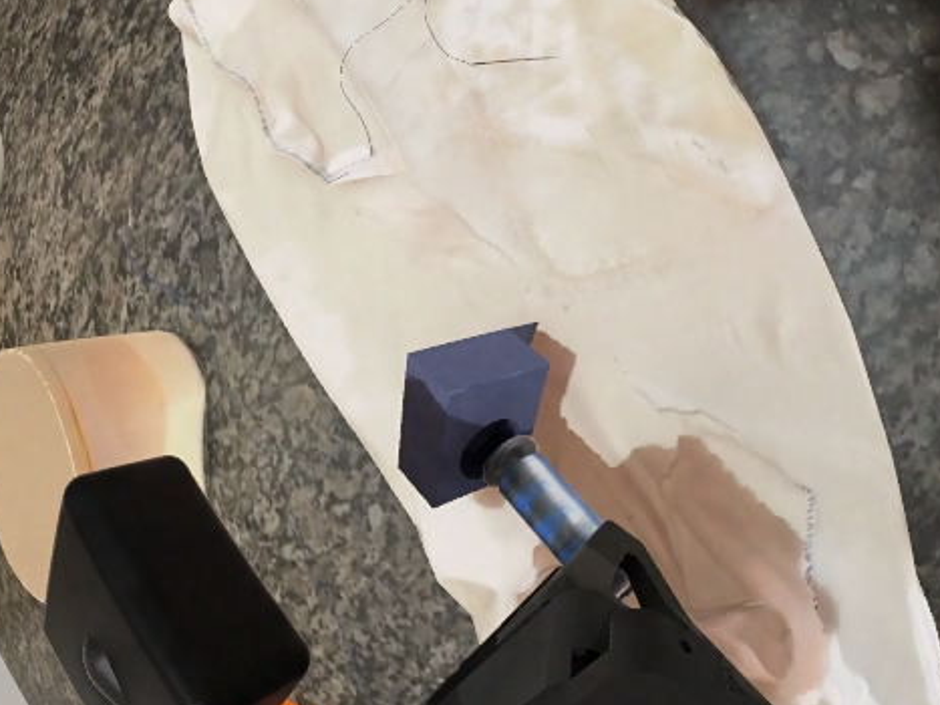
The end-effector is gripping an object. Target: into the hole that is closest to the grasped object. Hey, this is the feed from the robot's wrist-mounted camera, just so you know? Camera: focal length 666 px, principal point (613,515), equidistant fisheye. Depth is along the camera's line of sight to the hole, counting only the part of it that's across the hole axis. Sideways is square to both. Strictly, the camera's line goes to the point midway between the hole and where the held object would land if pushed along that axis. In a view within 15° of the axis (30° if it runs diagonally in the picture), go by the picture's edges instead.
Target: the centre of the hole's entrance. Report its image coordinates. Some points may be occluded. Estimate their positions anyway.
(490,449)
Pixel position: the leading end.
(506,456)
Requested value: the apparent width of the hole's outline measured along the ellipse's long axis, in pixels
75 px
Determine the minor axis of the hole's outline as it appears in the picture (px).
41 px
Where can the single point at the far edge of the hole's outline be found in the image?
(504,463)
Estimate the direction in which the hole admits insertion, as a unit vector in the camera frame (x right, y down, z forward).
[-0.67, -0.64, 0.38]
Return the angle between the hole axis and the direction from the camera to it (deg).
56.3°
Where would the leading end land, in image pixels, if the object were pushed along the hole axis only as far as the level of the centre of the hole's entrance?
(497,448)
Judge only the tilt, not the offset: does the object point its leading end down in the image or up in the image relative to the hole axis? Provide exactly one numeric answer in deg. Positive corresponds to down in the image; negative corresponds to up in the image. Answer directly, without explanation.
-3.7
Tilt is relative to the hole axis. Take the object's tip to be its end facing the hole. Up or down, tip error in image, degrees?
Up 3.7°
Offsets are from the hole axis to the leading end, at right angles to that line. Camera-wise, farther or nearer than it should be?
Farther
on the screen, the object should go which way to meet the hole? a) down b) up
a
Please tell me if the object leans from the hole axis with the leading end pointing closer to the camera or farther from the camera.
closer
